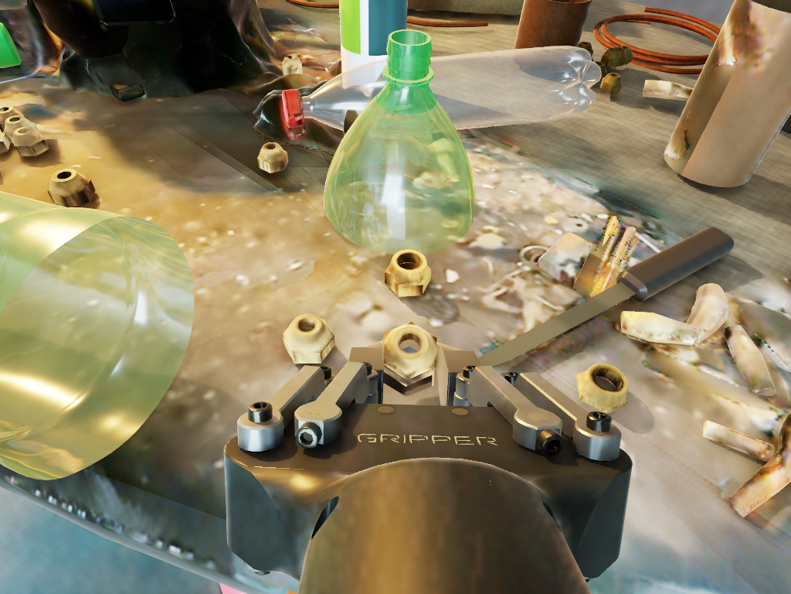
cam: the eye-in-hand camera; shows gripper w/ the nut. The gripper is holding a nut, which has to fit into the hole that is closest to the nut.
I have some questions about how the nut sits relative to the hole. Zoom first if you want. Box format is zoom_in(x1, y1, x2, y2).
zoom_in(330, 310, 460, 440)
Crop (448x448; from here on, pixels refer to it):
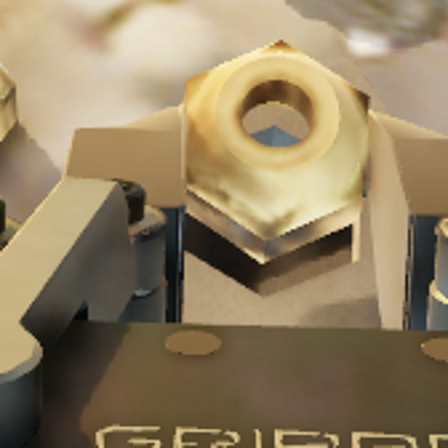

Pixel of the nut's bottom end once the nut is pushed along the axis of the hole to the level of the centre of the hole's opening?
[264, 224]

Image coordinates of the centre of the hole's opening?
[269, 208]

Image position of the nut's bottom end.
[269, 165]

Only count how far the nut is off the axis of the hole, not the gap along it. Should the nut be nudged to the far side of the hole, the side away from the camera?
Yes

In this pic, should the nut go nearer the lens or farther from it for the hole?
Farther

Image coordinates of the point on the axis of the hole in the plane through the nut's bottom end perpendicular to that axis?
[274, 148]

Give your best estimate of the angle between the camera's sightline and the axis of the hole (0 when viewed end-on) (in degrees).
35.2°

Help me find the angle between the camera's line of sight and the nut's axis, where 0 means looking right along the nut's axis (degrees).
21.0°

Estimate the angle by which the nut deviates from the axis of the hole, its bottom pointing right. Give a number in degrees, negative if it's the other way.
-1.2

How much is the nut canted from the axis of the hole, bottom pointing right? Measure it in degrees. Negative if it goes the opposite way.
-1.2

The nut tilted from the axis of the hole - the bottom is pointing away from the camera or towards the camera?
away

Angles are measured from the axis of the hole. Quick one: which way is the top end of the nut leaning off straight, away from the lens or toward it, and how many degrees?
Toward the lens, 15.7°

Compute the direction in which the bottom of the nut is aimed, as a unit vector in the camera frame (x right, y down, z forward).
[-0.03, 0.46, 0.89]

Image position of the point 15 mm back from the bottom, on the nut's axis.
[275, 123]

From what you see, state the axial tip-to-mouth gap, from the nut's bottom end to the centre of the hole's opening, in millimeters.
13.9 mm
